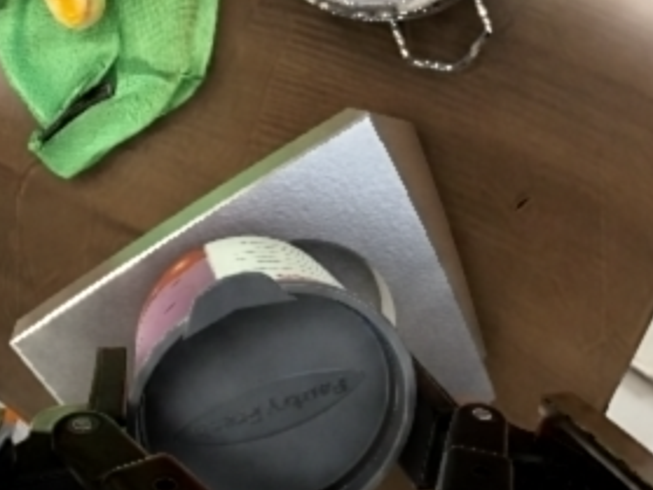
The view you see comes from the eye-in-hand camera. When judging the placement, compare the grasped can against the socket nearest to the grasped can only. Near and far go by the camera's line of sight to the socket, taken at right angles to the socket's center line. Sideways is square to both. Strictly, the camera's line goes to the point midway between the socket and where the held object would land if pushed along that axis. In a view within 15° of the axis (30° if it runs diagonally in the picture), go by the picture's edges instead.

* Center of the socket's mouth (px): (297, 343)
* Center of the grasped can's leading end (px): (241, 336)
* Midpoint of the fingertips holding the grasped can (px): (251, 368)
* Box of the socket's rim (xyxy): [191, 239, 395, 434]
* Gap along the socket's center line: 3 mm
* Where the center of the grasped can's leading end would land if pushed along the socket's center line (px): (240, 333)
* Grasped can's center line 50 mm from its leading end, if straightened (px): (280, 426)
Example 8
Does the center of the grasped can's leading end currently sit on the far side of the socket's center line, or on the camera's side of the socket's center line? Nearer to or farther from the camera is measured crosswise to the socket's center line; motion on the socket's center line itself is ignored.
Camera's side
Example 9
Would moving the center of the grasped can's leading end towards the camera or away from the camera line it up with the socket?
Away
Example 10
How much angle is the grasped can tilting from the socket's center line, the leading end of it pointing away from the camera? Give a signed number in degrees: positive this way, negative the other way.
1
